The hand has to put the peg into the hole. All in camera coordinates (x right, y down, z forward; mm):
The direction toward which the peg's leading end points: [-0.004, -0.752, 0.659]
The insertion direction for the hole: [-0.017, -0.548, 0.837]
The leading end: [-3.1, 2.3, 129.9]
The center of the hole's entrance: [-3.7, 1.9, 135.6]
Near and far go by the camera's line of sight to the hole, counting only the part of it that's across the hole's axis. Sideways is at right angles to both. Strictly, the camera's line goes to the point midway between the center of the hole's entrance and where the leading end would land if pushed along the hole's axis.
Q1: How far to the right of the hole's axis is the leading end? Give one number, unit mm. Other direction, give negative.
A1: 0.5

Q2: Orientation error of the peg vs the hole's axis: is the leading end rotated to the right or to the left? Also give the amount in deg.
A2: 0°

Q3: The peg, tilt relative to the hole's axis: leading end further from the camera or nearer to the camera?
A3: Nearer

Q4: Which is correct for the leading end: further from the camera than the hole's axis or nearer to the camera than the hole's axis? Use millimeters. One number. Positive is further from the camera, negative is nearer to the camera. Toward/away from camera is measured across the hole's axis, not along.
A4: -2.8
